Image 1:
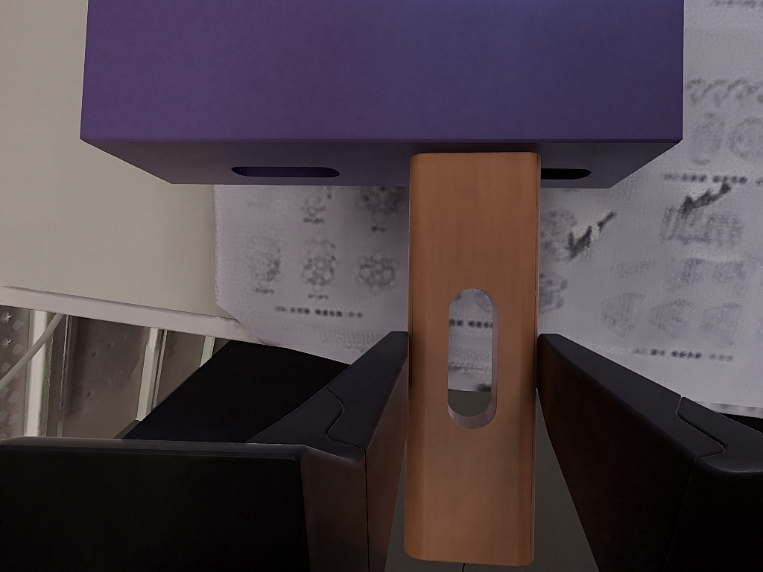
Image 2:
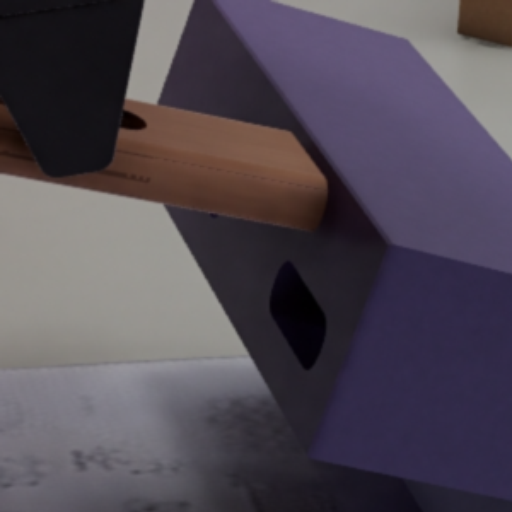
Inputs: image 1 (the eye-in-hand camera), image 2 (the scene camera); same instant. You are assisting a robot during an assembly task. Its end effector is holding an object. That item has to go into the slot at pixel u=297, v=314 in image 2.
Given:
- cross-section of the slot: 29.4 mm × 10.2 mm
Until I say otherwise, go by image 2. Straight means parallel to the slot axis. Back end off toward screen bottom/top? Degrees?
Toward screen bottom, 3°
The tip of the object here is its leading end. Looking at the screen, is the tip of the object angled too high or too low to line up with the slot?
Too high
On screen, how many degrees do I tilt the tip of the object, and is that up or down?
3°, down
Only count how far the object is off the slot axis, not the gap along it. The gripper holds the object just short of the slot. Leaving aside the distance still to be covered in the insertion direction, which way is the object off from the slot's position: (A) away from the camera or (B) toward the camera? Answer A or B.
A
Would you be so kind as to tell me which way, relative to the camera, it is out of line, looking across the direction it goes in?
Away from the camera
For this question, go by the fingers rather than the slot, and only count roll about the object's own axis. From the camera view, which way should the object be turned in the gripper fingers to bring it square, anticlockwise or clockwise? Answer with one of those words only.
clockwise
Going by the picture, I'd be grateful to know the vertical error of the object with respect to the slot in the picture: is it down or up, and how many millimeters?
Up, 22.1 mm
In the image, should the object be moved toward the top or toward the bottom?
Bottom
